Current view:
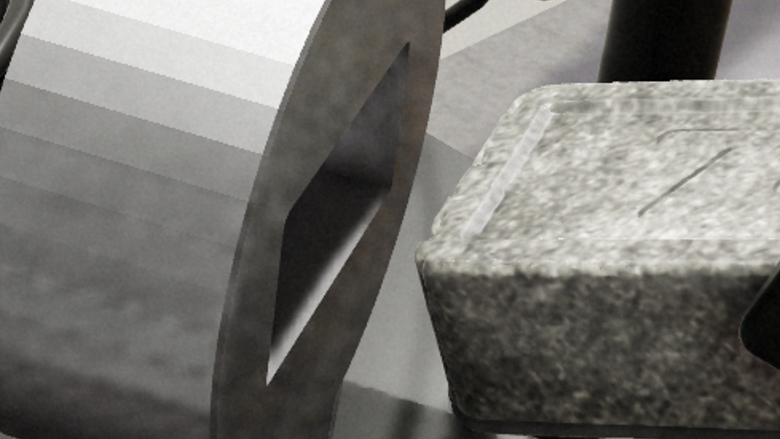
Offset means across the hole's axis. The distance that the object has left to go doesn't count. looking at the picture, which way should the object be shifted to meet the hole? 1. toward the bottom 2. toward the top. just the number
2

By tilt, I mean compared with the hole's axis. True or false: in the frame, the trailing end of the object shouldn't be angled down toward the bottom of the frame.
False

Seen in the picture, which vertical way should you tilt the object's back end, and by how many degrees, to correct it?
Down, 15°

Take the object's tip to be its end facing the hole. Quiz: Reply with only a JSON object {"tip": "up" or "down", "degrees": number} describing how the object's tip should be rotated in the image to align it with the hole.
{"tip": "up", "degrees": 15}

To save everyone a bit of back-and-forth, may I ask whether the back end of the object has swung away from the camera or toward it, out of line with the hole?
Toward

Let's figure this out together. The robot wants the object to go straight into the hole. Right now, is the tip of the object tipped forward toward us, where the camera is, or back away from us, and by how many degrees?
Back away from us, 15 degrees.

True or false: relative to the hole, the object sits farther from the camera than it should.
True
